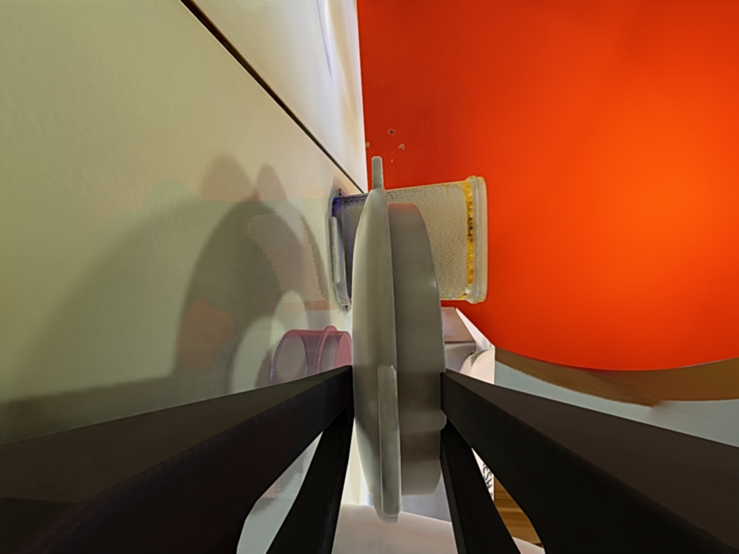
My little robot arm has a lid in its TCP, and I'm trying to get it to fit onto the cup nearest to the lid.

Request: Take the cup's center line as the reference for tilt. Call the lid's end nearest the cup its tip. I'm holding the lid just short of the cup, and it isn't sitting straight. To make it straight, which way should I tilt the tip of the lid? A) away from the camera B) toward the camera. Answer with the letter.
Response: A
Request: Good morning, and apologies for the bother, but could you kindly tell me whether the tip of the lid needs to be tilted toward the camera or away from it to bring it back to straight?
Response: Away
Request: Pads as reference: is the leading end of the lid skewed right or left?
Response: left
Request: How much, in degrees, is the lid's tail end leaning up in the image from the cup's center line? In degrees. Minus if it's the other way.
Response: 1.0
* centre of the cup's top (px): [346, 371]
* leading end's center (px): [360, 333]
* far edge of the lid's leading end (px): [365, 339]
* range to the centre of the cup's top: 13.9 cm
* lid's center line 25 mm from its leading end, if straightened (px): [410, 333]
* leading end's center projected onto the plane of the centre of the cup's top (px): [345, 334]
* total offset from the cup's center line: 19 mm
